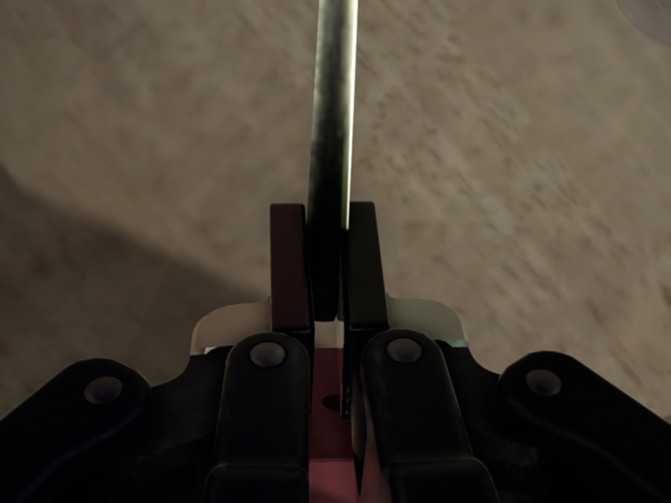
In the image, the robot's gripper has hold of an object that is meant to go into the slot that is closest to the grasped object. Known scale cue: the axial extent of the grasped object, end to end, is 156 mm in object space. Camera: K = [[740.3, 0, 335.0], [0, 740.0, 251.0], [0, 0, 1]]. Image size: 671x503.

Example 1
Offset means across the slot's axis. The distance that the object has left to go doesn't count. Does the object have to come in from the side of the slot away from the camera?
Yes
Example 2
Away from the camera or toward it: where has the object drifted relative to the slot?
Away from it
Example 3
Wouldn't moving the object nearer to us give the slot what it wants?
Yes
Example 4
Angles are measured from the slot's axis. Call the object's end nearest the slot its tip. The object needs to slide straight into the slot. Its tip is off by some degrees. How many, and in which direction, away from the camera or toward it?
6 degrees, away from the camera.
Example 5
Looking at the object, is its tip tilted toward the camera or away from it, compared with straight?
away
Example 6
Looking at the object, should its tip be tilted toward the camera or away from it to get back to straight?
toward
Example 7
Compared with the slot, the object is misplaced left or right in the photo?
Left
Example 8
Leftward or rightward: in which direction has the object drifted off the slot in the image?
Leftward
